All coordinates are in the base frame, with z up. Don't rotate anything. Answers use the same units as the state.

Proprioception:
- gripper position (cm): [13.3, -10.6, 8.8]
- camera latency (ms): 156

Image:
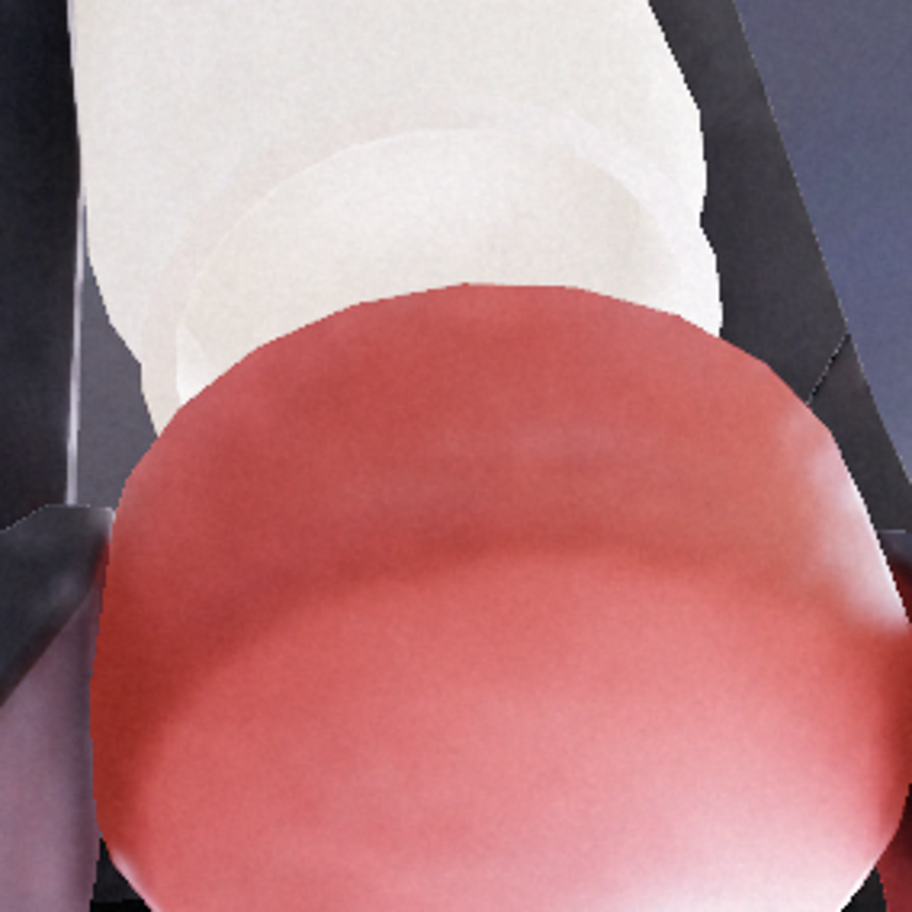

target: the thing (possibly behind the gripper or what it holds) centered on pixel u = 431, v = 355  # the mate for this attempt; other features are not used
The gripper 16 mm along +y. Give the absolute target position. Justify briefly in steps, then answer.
Now at [13.3, -10.6, 8.8]
Move by [0.0, 1.6, 0.0]
x: 13.3 + 0.0 = 13.3
y: -10.6 + 1.6 = -9.0
z: 8.8 + 0.0 = 8.8
Answer: [13.3, -9.0, 8.8]
